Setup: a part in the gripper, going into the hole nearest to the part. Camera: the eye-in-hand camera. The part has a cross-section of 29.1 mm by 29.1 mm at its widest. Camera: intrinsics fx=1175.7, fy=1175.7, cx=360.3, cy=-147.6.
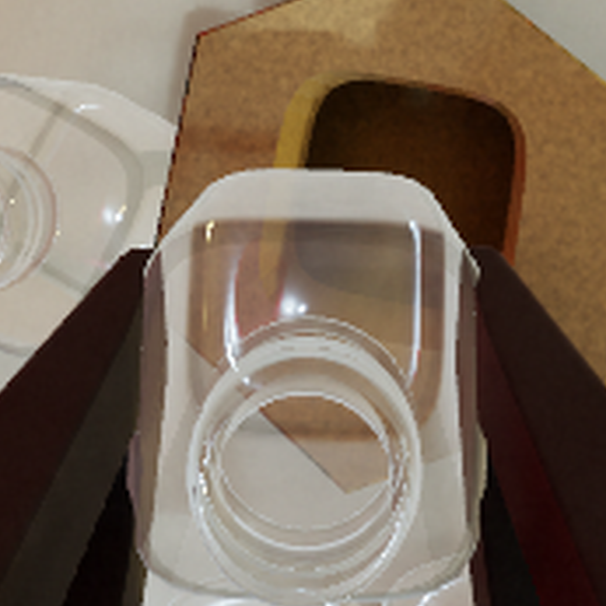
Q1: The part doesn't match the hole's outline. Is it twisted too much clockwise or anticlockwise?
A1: anticlockwise
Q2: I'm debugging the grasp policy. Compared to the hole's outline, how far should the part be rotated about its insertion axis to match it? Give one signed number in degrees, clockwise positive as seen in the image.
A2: 8.4°
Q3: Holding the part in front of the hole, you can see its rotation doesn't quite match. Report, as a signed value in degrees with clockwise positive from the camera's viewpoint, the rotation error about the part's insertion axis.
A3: -8.4 degrees
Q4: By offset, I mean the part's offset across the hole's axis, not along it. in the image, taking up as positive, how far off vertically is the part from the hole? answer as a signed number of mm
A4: -10 mm
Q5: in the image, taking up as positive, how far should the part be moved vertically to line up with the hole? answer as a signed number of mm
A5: +10 mm
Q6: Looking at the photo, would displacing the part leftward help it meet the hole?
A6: No
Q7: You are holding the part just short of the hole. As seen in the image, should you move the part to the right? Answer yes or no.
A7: Yes
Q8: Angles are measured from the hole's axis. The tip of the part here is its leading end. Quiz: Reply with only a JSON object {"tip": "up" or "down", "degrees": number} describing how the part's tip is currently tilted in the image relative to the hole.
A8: {"tip": "up", "degrees": 3.9}
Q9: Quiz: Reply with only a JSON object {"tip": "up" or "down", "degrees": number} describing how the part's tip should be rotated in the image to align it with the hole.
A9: {"tip": "down", "degrees": 3.9}
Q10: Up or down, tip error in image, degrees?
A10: Up 3.9°
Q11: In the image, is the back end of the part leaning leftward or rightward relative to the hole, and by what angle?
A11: Rightward, 6.0°
